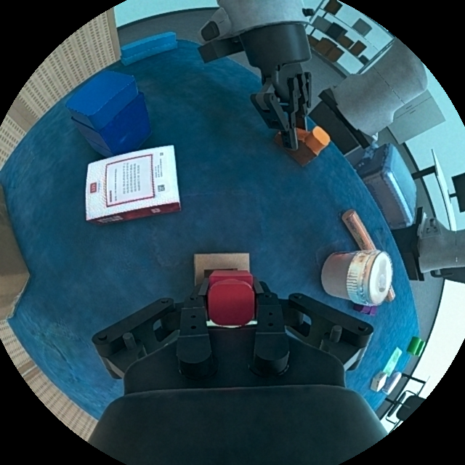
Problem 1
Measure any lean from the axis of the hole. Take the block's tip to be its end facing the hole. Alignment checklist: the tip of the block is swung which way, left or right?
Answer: right
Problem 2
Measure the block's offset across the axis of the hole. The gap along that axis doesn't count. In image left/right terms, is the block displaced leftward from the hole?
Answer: No
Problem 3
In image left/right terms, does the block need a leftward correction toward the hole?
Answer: Yes
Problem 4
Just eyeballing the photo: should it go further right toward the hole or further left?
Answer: It should go further left.
